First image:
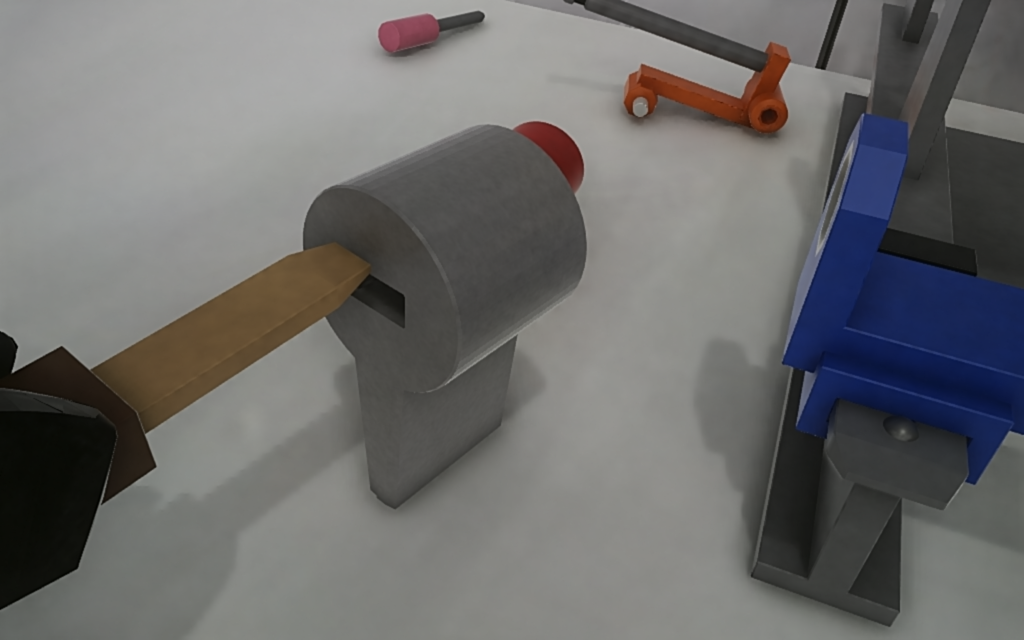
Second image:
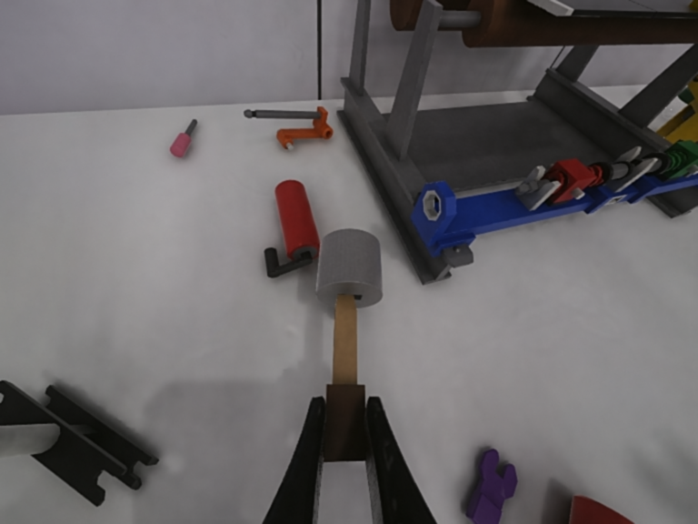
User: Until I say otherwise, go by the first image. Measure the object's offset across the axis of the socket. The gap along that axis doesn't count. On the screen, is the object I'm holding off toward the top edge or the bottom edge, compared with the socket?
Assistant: top
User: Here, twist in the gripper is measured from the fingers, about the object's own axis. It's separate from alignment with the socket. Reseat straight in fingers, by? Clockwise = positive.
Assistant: -6°
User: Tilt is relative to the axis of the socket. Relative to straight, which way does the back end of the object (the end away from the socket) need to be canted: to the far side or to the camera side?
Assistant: Camera side
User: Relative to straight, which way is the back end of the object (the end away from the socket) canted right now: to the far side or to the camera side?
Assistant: Far side
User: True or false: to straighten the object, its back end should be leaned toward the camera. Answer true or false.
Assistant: true
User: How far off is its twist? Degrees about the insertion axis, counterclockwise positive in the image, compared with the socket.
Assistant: -3
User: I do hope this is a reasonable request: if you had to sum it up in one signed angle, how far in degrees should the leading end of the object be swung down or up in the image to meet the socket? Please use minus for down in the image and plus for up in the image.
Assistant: -4°
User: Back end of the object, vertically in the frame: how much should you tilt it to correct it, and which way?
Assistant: 4°, up
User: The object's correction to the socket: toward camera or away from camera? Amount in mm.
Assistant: Away from camera, 3.2 mm.
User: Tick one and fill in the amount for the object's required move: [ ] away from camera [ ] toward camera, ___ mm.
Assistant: Away from camera, 3.2 mm
